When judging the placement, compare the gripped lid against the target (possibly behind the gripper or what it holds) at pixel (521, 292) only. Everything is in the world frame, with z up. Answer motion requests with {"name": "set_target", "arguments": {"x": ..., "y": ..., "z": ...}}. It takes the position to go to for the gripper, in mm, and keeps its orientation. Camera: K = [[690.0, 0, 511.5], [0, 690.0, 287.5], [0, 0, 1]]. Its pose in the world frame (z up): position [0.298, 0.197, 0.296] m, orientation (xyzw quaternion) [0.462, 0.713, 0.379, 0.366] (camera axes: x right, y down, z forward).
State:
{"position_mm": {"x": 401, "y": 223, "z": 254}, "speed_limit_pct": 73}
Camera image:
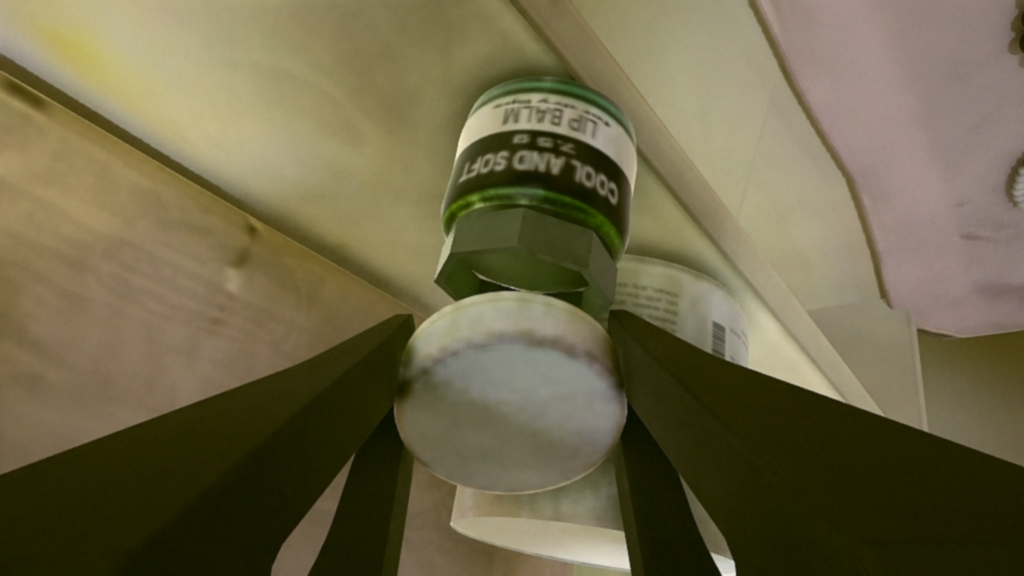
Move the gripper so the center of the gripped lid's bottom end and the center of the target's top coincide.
{"name": "set_target", "arguments": {"x": 398, "y": 221, "z": 242}}
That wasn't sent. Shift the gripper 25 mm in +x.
{"name": "set_target", "arguments": {"x": 426, "y": 223, "z": 254}}
